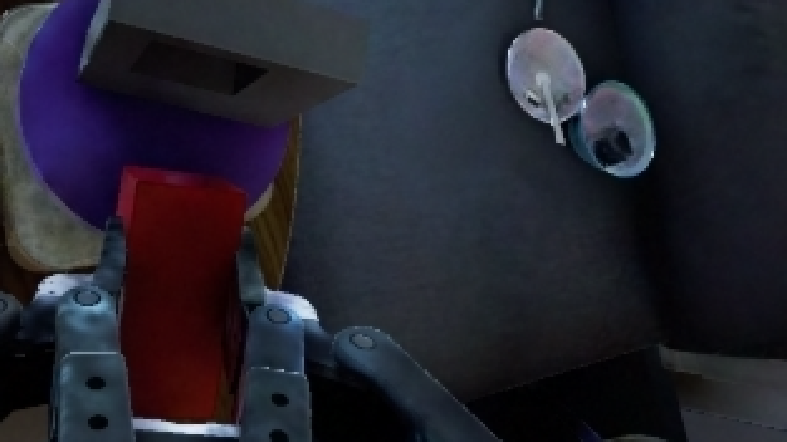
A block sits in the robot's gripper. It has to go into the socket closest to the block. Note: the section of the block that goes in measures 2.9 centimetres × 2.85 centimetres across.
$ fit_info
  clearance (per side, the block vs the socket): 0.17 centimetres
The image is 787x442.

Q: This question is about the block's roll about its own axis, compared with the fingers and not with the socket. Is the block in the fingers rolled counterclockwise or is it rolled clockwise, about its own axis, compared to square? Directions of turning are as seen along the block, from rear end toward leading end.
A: Clockwise
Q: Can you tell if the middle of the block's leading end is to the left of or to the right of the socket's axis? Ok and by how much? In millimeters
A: 1.7 mm right
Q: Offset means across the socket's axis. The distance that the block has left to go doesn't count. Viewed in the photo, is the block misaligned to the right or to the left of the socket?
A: Right
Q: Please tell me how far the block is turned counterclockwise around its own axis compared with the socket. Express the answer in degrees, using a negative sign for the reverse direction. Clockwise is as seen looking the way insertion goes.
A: 0
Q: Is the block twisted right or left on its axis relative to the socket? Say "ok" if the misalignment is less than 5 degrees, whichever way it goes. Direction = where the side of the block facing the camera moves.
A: ok
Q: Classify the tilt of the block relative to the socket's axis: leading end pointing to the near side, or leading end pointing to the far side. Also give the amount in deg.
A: 16 degrees to the near side
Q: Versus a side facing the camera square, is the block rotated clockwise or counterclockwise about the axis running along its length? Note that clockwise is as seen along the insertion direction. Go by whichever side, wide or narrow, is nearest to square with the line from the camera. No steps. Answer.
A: Clockwise
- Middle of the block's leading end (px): (183, 178)
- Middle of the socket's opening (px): (196, 70)
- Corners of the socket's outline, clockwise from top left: (151, 39), (270, 70), (233, 96), (129, 71)
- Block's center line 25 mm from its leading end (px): (169, 269)
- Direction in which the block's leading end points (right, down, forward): [0.15, -0.99, -0.02]
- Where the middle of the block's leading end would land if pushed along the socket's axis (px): (202, 71)
